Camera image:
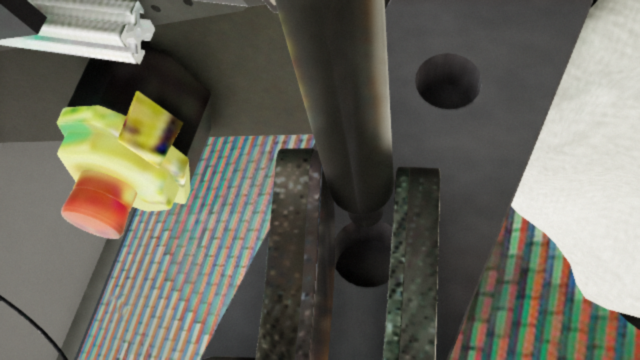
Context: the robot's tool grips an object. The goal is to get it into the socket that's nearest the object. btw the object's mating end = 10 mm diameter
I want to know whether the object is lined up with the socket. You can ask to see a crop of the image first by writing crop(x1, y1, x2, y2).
crop(200, 50, 470, 320)
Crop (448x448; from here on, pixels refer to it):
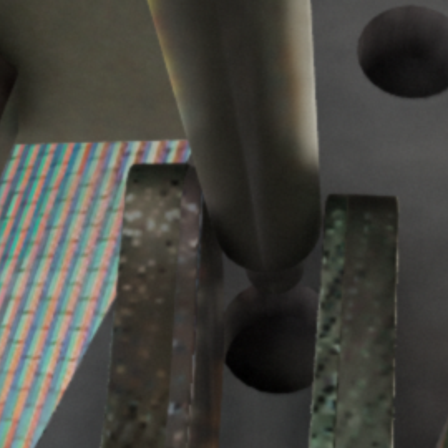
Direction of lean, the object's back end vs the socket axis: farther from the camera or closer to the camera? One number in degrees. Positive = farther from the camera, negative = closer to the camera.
-3
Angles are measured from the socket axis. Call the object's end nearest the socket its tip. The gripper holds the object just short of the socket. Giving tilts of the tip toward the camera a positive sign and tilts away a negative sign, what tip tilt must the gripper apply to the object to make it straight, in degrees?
+3°
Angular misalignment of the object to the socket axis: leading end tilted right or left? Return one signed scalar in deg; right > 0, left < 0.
+2
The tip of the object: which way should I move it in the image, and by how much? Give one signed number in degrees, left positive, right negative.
2°
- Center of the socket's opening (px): (278, 335)
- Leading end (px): (274, 266)
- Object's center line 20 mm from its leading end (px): (262, 192)
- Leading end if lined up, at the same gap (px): (275, 264)
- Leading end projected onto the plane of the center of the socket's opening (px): (278, 336)
